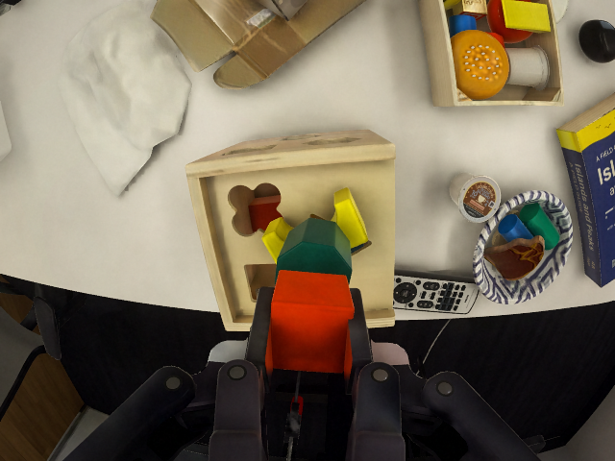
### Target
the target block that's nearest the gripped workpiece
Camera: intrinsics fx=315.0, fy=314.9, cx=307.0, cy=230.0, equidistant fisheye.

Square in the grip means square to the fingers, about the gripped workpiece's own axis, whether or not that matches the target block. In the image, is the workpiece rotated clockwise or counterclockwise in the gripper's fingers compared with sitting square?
clockwise
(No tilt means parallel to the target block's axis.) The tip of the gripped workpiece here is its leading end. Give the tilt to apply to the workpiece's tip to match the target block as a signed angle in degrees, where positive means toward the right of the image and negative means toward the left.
+3°
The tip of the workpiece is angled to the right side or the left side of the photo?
It is angled to the left side.
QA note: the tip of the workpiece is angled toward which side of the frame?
Left
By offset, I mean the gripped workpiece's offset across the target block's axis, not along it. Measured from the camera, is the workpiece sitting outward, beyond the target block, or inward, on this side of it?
Inward
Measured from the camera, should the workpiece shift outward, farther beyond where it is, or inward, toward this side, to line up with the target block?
Outward
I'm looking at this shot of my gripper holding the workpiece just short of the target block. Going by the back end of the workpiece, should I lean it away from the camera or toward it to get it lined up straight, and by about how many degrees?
Away from the camera, 6°
